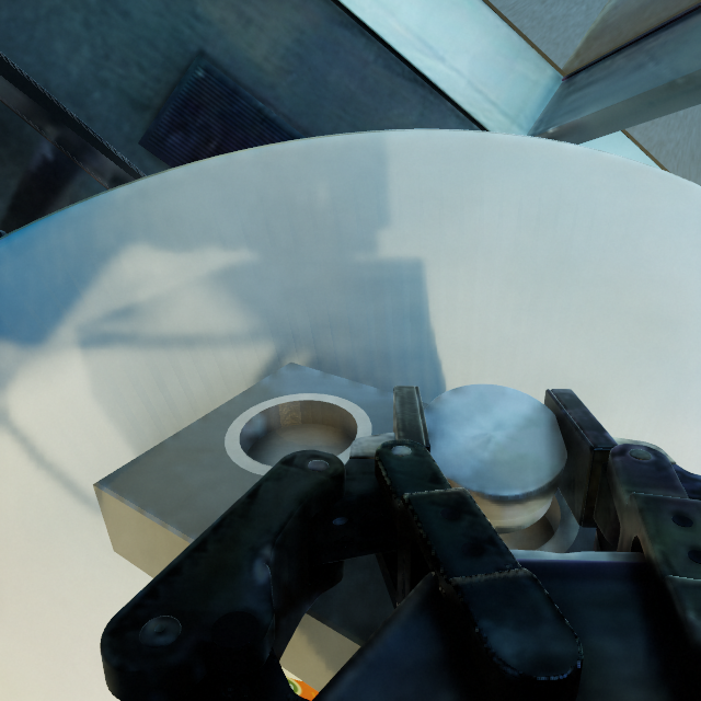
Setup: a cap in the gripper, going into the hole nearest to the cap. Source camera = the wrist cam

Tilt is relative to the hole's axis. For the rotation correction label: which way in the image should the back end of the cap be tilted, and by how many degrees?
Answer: Left, 3°
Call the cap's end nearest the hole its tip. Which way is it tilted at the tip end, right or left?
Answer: left
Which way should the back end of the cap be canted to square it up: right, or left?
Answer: It should be canted left.
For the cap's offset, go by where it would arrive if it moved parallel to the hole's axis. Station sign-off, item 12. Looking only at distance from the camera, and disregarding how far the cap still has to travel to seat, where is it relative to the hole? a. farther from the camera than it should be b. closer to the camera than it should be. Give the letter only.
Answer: a
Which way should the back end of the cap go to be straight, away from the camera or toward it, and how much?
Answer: Away from the camera, 13 degrees.
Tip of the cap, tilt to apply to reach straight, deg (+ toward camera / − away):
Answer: 13°
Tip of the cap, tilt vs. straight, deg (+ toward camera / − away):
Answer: -13°
